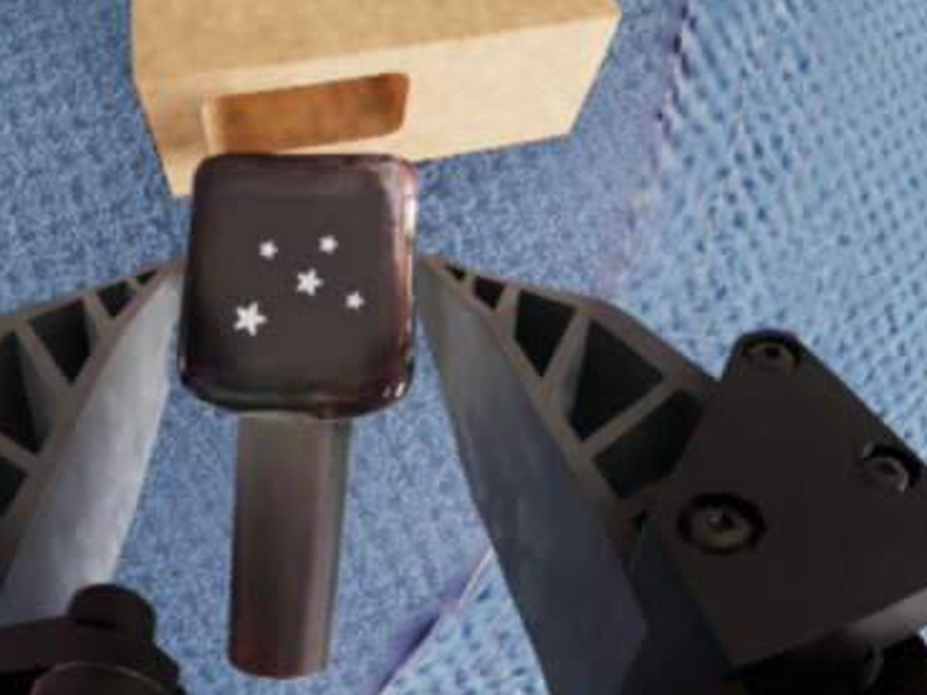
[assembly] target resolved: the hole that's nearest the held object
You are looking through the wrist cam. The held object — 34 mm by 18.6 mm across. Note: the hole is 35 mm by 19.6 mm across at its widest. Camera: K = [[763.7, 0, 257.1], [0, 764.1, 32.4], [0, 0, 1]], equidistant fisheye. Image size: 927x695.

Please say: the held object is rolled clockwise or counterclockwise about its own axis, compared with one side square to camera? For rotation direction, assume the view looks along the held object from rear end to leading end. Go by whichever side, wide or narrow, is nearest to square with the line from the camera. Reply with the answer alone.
Counterclockwise
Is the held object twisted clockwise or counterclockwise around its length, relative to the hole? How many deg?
Counterclockwise, 8°
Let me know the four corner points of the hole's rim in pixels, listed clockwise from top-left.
[199, 99], [412, 69], [401, 133], [212, 161]
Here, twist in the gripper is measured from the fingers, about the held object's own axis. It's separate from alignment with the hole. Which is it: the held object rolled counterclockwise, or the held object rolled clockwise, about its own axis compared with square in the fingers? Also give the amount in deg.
Counterclockwise, 8°
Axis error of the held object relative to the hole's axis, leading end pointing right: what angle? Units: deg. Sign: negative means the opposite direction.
13
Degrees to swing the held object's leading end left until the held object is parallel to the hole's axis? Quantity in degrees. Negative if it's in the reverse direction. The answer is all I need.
13
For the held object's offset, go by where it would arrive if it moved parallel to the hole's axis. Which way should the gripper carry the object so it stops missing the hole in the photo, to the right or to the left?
It should carry it to the right.
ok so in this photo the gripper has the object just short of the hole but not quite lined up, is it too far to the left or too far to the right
too far to the left
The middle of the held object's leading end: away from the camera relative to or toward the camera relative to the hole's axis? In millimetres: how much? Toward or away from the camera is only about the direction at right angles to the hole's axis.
Toward, 4 mm
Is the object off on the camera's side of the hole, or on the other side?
the camera's side
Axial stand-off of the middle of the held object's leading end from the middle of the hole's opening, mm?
12 mm
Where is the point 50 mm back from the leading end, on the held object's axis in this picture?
[290, 490]
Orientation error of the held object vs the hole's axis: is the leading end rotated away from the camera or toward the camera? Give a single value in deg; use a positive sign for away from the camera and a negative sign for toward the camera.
-13
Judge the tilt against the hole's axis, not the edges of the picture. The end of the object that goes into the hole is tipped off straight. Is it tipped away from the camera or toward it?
toward
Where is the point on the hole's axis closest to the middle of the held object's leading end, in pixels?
[320, 180]
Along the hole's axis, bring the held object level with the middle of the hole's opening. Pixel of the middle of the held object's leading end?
[296, 105]
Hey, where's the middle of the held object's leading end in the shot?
[308, 169]
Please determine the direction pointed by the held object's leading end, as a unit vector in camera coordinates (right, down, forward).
[0.06, -0.90, 0.43]
